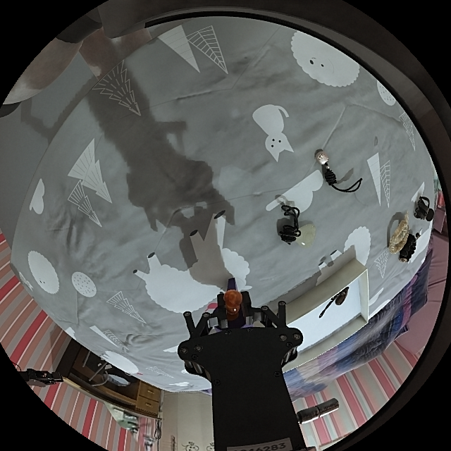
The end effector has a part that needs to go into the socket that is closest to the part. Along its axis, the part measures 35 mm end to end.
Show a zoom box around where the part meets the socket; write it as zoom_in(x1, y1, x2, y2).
zoom_in(180, 250, 280, 350)
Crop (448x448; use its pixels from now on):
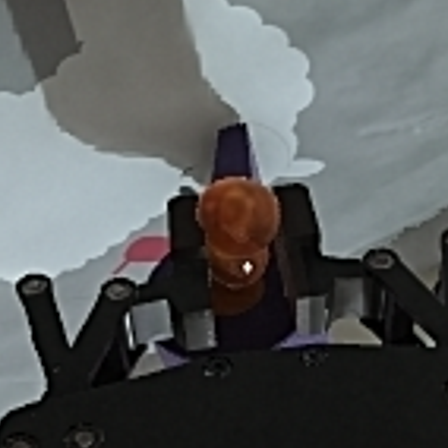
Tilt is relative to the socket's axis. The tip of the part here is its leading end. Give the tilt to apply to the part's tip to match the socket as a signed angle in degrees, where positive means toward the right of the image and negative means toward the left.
+10°
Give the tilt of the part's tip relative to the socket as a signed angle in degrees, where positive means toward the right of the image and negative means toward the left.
-10°
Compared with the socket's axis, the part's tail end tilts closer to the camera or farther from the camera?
Closer
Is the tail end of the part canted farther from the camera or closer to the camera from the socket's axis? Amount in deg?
8 degrees closer
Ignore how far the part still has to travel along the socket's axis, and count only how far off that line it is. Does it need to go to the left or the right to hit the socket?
left
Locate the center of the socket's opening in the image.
x=228, y=289
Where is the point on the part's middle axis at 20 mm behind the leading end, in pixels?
x=236, y=235
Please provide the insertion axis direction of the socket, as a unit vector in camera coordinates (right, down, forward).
[0.22, 0.90, 0.37]
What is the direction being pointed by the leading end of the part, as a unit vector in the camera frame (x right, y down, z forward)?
[0.01, 0.88, 0.47]
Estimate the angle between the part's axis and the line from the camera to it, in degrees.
33
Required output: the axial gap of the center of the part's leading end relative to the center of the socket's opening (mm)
0.1
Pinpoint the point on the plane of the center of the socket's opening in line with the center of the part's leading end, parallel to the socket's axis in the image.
x=235, y=283
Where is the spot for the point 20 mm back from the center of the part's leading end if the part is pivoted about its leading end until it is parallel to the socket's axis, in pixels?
x=218, y=230
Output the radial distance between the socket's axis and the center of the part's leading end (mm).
2.4
